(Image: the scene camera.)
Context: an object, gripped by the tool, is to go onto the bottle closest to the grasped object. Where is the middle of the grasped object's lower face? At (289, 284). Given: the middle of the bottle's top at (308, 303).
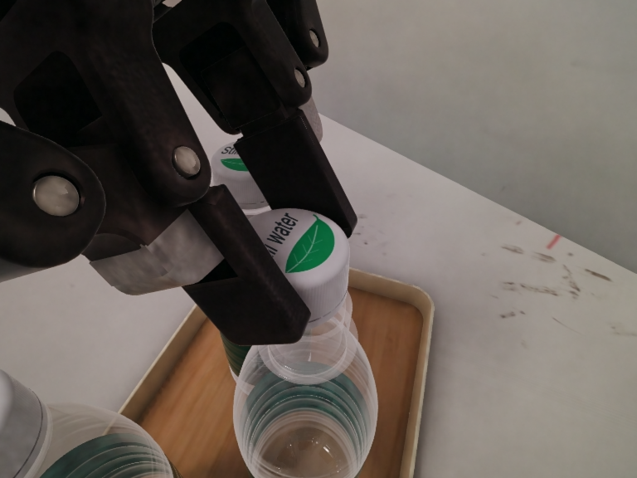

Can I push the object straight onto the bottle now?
Not yet. Tilt the object's top 4° toward the viewer, pivoting on its bottom. Move the object 5 mm to the right and 3 mm toward the viewer. Then push it straight on.

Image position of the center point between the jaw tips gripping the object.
(302, 280)

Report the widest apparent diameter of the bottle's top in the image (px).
89

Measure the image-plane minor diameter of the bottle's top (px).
72

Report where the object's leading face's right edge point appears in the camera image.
(346, 284)

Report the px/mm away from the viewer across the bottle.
2.8

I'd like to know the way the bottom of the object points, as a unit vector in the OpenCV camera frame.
[-0.04, 0.76, 0.64]

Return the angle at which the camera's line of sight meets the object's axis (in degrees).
43

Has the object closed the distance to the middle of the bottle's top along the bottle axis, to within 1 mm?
no

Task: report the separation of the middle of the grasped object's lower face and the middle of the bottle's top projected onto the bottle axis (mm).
5

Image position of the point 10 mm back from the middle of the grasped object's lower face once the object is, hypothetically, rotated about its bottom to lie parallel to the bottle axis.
(288, 260)

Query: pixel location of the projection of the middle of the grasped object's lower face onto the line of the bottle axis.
(308, 291)

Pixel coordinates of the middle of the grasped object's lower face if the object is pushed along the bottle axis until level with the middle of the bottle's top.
(290, 296)
